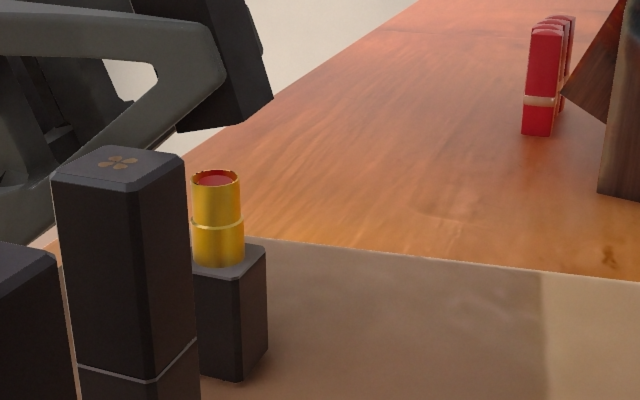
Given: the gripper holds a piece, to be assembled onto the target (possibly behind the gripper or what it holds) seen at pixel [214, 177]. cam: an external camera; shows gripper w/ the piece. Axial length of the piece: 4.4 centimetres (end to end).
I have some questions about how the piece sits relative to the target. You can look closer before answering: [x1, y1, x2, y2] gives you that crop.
[80, 0, 370, 290]
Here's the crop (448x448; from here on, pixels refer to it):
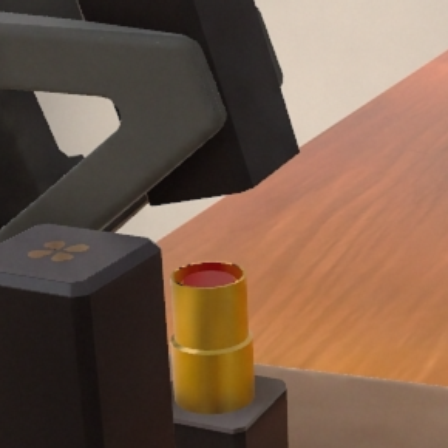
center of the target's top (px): (208, 274)
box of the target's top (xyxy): [171, 261, 245, 288]
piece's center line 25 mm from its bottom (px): (177, 32)
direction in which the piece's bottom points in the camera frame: [0.27, 0.90, 0.36]
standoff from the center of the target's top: 17.3 mm
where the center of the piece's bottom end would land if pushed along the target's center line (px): (230, 273)
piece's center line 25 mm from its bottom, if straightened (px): (218, 27)
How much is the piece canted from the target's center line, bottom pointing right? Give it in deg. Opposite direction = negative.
15
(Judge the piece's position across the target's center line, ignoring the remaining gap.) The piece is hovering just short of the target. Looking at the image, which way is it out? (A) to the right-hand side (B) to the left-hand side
A
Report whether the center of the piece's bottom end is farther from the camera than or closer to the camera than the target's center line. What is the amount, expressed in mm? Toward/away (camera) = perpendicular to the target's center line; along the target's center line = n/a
0.0 mm
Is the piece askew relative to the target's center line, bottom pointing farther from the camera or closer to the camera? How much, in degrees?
closer, 3 deg
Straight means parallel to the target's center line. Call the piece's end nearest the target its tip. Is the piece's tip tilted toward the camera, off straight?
Yes.
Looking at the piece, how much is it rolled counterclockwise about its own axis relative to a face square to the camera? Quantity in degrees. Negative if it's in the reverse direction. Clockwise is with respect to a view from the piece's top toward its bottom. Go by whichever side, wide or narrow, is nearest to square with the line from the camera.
-34
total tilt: 16 deg
